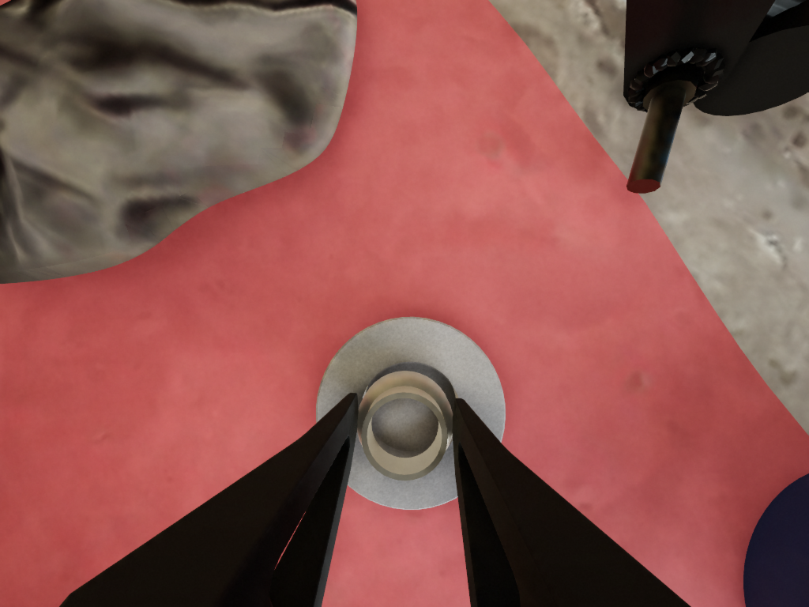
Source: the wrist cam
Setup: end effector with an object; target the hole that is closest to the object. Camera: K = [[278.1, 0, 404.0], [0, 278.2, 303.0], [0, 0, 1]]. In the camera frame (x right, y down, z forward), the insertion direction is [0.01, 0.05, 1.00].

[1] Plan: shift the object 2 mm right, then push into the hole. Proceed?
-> Yes. It's already straight, so go ahead.
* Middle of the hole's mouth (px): (410, 412)
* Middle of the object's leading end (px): (405, 417)
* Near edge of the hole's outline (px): (409, 361)
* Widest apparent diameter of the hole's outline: 102 px
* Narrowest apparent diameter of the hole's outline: 100 px
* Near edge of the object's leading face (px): (404, 370)
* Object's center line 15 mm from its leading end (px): (404, 432)
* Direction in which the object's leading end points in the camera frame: [0.02, 0.05, 1.00]
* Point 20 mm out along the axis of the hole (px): (411, 431)
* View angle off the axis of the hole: 18.7°
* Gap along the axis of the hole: 5 mm
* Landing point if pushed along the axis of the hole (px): (405, 413)
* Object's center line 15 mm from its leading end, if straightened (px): (404, 432)
